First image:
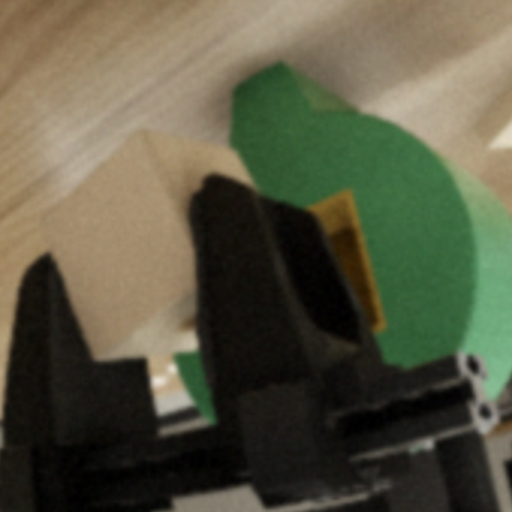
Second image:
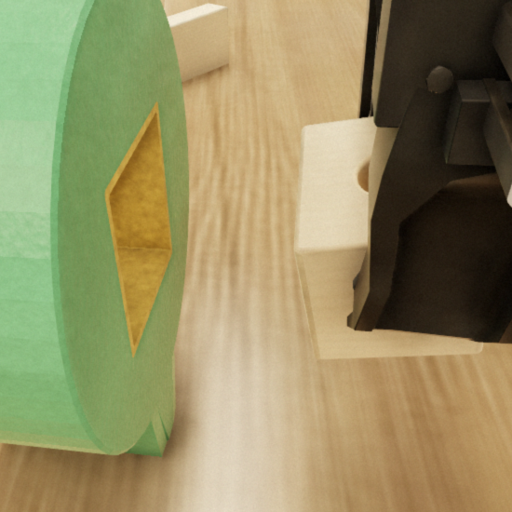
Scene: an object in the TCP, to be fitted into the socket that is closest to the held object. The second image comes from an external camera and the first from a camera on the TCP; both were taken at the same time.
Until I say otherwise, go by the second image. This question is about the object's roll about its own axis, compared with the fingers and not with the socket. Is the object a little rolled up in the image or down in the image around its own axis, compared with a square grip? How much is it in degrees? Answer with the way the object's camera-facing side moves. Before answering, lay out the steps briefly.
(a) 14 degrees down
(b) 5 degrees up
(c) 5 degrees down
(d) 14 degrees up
Across its leading end, its midline runs from (304, 312) to (309, 188)
Square in the fingers, that would run from (301, 297) to (311, 204)
So it's rolled about 14° down in the image
=> a
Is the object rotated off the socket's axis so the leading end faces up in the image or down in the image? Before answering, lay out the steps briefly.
Leading end at (307, 246)
10 mm back along its center line: (363, 241)
If it were straight, that would be at (363, 249)
The difference has a component of 8.0 px up in the image
At about 5.7 px/mm, that's 8.0 / 5.7 = 1.4 mm
Its rear end leans asin(1.4 / 10) = 8° that way, so its leading end points down in the image
=> Down
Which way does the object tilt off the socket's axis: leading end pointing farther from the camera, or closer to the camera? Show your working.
If it were straight, the object would be seen about 90° from end-on
It's seen about 84° from end-on
Its rear end leans 90 - 84 = 6° closer to the camera, so its leading end points farther from the camera
=> Farther
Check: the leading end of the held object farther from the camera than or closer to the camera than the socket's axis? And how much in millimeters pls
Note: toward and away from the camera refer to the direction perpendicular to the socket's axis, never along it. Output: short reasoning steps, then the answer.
The second image: leading end at (307, 246), socket at (145, 228)
The first image: leading end at (215, 252), socket at (302, 283)
Let g be the gap along the axis, d the offset away from the second image's camera, and s the offset downward in the second image
s ≈ 1.7 mm
In the second image it looks 29.4 mm out along the axis: 0.97 g + 0.26 d = 29.4
In the first image it looks 18.2 mm out along the axis: 0.55 g + 0.84 d - 0.03 s = 18.2
Solving: g = 29.7 mm, d = 2.3 mm
=> 2.3 mm farther
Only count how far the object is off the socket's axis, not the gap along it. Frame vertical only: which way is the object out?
Toward the bottom
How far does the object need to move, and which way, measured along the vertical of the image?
1.7 mm toward the top
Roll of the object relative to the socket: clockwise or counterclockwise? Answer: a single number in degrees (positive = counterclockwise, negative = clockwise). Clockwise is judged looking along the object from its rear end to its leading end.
13
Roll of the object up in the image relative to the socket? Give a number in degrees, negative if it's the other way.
-13
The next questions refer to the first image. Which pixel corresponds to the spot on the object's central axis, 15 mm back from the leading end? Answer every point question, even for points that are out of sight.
(168, 250)
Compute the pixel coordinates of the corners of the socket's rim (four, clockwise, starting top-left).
(235, 245), (346, 196), (379, 324), (257, 365)
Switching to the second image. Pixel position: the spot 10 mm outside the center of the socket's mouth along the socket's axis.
(198, 231)
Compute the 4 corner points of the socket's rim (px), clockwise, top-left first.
(156, 111), (170, 250), (134, 347), (108, 195)
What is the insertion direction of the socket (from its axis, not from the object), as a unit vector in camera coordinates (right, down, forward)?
[-0.98, -0.08, 0.16]
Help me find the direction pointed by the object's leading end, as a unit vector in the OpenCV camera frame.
[-0.96, 0.04, 0.27]
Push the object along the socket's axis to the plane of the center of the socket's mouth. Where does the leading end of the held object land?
(148, 237)
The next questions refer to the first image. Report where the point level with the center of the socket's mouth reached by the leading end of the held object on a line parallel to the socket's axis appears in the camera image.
(296, 274)
